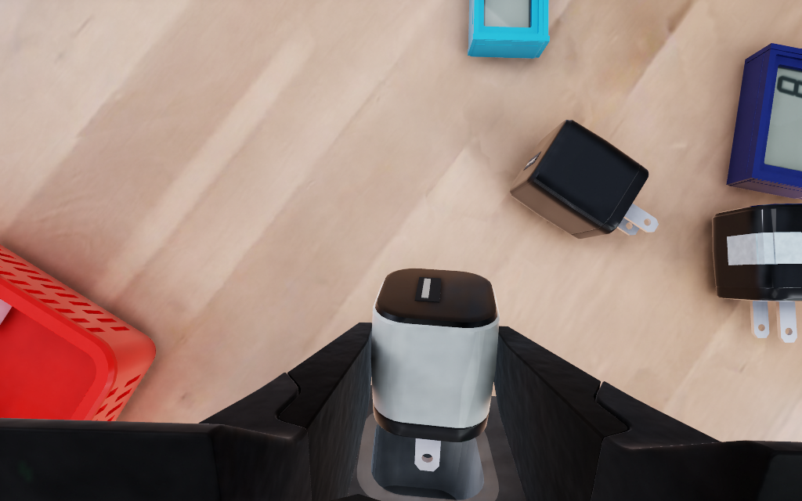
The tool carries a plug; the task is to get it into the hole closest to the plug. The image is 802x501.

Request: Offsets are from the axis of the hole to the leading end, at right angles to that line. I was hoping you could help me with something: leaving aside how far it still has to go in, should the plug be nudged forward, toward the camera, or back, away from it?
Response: back
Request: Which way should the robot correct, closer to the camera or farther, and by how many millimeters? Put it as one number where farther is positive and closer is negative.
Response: +7 mm
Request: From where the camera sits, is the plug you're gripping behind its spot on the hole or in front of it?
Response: In front
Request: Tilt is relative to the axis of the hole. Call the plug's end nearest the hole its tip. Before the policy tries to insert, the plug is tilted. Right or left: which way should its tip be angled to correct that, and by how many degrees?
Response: Left, 3 degrees
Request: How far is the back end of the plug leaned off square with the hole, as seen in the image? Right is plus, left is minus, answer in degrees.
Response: -3°
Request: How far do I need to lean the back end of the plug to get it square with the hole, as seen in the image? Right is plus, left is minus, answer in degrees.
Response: 3°
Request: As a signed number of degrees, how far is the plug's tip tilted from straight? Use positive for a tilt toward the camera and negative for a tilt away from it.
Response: -5°
